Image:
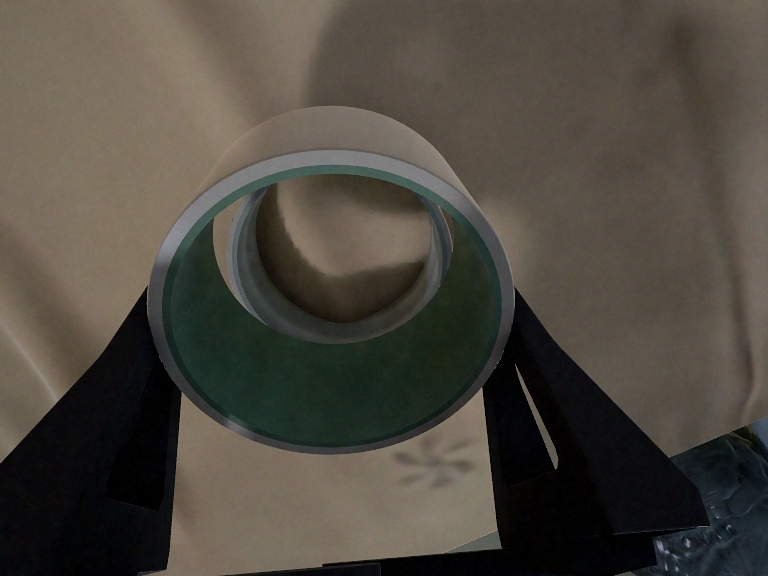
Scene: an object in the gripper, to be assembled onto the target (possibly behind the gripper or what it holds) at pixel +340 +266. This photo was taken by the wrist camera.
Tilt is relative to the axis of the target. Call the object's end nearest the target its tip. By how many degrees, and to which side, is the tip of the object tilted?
5° to the left
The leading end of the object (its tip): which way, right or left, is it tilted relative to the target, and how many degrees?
Left, 5°
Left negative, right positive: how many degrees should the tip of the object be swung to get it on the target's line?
5°
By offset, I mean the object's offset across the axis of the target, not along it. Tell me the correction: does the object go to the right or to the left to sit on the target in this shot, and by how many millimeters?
To the right, 2 millimeters
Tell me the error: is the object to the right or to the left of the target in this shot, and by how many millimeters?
To the left, 2 millimeters
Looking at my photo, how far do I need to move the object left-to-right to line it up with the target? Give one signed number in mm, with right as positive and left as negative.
+2 mm
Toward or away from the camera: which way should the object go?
Away from the camera
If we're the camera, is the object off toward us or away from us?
toward us
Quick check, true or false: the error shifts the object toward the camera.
True
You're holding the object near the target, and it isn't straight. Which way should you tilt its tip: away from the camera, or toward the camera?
away
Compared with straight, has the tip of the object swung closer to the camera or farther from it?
closer
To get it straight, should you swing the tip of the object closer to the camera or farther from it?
farther
